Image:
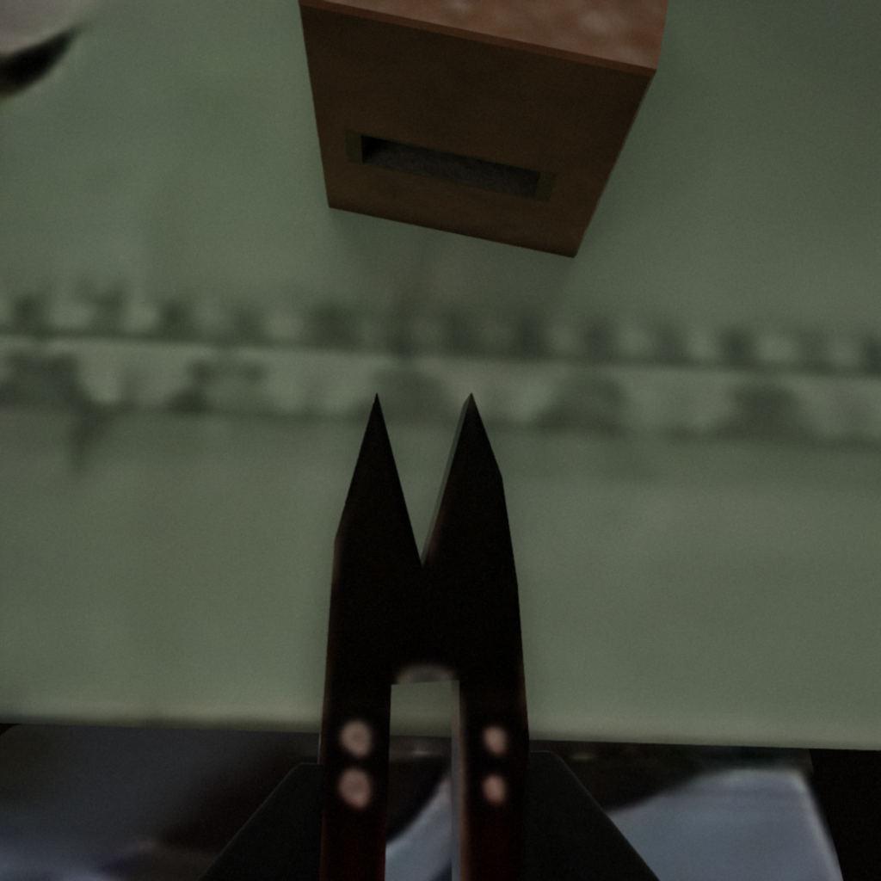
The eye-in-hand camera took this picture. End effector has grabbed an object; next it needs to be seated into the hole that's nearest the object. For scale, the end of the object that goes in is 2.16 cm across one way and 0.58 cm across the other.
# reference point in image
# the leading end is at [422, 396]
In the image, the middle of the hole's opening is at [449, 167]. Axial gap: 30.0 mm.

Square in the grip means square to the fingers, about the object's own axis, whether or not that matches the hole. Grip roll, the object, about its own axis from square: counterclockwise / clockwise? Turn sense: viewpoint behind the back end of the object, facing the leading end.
Clockwise
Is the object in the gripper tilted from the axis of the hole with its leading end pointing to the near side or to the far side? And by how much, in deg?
Near side, 1 deg
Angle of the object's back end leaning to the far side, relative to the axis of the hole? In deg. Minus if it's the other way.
1
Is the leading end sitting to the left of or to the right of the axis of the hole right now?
Right
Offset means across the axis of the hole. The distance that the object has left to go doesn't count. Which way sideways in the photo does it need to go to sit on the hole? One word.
left
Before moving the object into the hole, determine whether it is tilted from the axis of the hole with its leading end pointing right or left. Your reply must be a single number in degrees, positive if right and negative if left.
-11
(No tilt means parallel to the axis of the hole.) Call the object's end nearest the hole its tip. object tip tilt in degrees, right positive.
-11
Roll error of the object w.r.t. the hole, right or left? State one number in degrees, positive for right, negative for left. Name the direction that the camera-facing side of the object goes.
6
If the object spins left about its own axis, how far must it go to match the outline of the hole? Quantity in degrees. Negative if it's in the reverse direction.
6
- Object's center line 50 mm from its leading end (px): [418, 843]
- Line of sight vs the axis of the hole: 61 deg
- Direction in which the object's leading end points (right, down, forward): [0.00, -0.98, 0.20]
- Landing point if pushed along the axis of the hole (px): [470, 171]
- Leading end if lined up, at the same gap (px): [399, 391]
